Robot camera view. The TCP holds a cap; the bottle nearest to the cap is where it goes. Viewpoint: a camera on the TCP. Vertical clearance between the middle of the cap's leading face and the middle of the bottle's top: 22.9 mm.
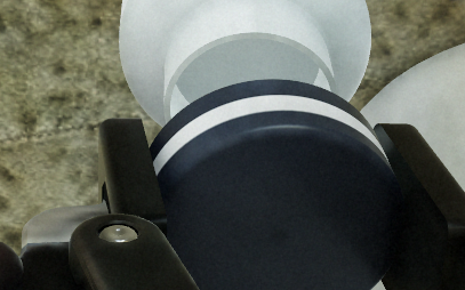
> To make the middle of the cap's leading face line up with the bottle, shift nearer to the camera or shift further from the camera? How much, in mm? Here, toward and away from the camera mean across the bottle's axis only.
0.1 mm further
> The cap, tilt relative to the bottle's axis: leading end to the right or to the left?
Left
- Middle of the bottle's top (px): (250, 108)
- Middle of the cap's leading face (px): (260, 182)
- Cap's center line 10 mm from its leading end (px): (270, 219)
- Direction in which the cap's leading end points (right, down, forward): [0.00, -0.50, 0.87]
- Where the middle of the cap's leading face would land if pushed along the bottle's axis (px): (251, 107)
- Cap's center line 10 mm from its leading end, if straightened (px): (264, 220)
